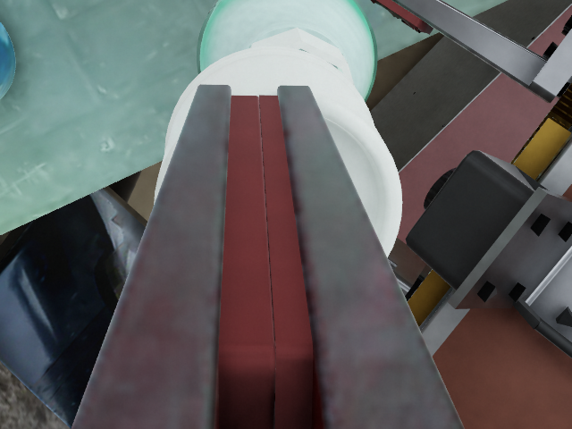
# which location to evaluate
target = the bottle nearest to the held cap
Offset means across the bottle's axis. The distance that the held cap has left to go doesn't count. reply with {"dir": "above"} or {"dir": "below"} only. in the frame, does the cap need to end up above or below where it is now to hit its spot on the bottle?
{"dir": "below"}
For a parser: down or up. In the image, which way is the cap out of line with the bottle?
up
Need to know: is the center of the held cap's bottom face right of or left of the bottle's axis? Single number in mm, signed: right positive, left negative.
-6
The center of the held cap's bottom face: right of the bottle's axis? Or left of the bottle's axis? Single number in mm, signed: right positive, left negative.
-6
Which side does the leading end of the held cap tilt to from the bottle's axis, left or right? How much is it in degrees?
Left, 1°
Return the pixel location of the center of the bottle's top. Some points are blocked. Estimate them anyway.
(296, 107)
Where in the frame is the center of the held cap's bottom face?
(271, 149)
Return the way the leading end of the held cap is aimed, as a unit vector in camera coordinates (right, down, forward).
[-0.06, -0.38, 0.92]
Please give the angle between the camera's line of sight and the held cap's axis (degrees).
17°
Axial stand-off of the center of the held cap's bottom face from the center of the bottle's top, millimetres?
Hard to tell from nearly end-on: roughly 29 to 44 mm. A side view would settle it.
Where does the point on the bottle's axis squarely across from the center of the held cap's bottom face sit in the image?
(307, 160)
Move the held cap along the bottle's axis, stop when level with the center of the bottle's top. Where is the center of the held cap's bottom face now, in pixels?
(268, 98)
